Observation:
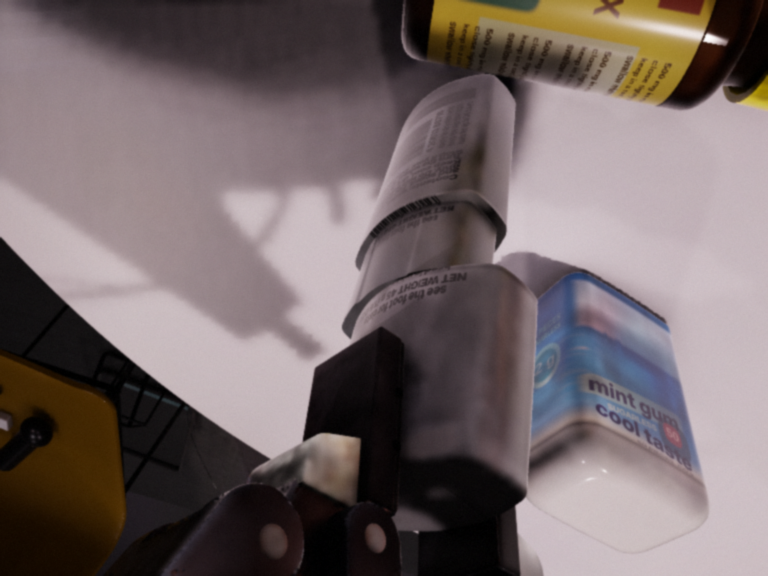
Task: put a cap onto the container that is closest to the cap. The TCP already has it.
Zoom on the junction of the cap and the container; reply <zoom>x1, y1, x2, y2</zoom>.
<zoom>270, 180, 660, 570</zoom>
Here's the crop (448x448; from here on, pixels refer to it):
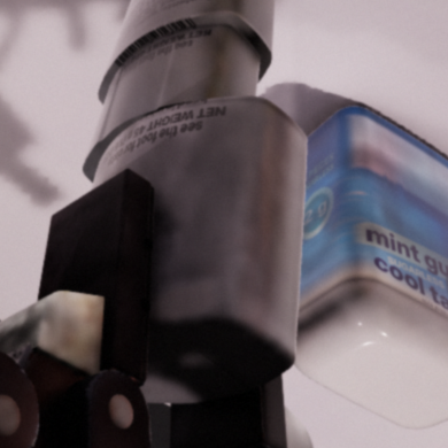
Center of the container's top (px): (162, 158)
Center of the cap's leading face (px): (196, 156)
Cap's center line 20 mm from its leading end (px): (183, 238)
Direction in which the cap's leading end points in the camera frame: [0.18, -0.76, 0.63]
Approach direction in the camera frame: [0.19, -0.68, 0.71]
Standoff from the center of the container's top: 5.4 mm
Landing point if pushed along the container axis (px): (199, 138)
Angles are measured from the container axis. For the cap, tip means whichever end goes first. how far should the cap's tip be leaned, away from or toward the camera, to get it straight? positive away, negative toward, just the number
+7°
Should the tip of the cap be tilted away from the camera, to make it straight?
Yes
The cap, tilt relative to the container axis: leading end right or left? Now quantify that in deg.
1 degree left
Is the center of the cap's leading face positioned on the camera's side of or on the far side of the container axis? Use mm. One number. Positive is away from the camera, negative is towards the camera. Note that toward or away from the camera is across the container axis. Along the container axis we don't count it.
-8.2
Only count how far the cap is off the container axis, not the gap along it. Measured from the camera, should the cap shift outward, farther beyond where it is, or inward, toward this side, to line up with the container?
Outward
